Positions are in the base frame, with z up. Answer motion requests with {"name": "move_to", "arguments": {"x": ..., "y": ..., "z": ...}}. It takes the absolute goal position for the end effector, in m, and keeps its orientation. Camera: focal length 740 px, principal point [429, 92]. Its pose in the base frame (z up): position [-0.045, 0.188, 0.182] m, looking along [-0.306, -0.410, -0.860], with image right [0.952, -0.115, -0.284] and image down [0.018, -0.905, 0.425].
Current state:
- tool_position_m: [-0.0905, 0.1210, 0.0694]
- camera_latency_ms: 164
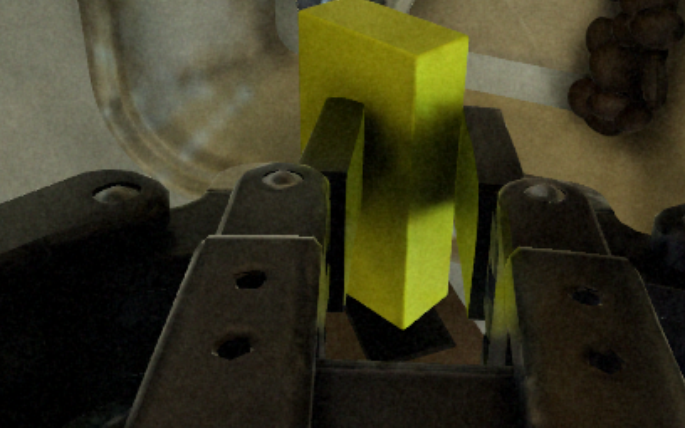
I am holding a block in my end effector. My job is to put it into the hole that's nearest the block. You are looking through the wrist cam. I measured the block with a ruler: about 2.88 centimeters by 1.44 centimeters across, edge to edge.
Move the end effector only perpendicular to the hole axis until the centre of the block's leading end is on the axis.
{"name": "move_to", "arguments": {"x": -0.0922, "y": 0.1213, "z": 0.0547}}
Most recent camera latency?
164 ms
